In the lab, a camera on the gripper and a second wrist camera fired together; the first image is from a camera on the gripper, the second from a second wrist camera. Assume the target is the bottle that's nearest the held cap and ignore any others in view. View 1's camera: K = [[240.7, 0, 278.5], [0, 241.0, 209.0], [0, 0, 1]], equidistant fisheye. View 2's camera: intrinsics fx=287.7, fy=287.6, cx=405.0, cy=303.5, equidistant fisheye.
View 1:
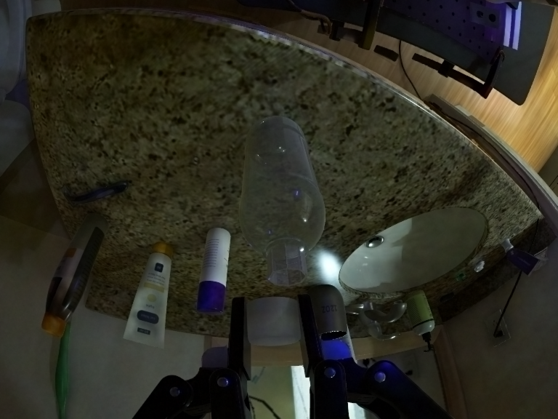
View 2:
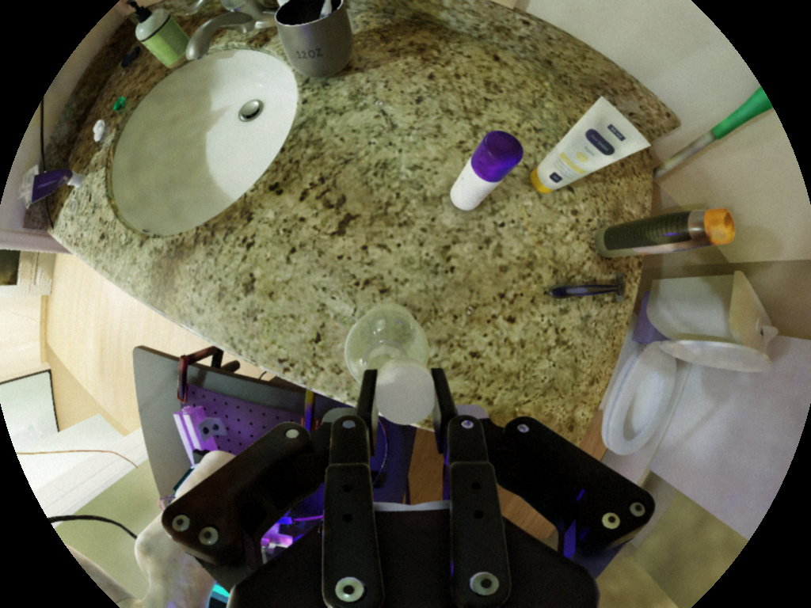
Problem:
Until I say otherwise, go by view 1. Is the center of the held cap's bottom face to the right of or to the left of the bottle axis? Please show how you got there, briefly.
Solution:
Leading end at [272, 306], bottle at [288, 277]
Gap along the axis ≈ 17.9 mm
Pushed straight on, it lands at [271, 276]
Its miss has a component of 16.9 px left
Scale that way ≈ 1.78 px/mm
Offset = 16.9 / 1.78 = 9.5 mm
Answer: left
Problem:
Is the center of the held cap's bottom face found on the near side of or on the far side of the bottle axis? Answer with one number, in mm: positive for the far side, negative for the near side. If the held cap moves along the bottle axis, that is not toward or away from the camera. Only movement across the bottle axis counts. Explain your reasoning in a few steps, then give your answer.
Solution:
View 1: leading end at [272, 306], bottle at [288, 277]
View 2: leading end at [403, 384], bottle at [385, 370]
Let g be the gap along the axis, d the offset away from view 1's camera, and s the offset to the right in view 1
s ≈ -9.5 mm
In view 1 it looks 14.3 mm out along the axis: 0.88 g + 0.47 d + 0.02 s = 14.3
In view 2 it looks 6.2 mm out along the axis: 0.28 g - 0.95 d + 0.14 s = 6.2
Solving: g = 17.9 mm, d = -2.7 mm
Answer: -2.7
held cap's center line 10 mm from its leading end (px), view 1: [273, 324]
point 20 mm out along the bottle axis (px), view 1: [291, 310]
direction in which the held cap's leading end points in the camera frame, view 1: [-0.06, -0.73, 0.68]
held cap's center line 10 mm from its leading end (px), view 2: [404, 391]
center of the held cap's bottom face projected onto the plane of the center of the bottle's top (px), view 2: [402, 374]
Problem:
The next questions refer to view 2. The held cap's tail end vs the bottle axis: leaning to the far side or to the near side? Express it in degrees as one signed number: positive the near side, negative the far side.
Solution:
+2
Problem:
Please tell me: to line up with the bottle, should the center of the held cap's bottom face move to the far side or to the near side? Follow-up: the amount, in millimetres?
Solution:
2.4 mm to the near side
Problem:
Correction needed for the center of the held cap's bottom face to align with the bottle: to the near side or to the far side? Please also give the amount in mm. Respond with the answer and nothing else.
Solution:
2.4 mm to the near side
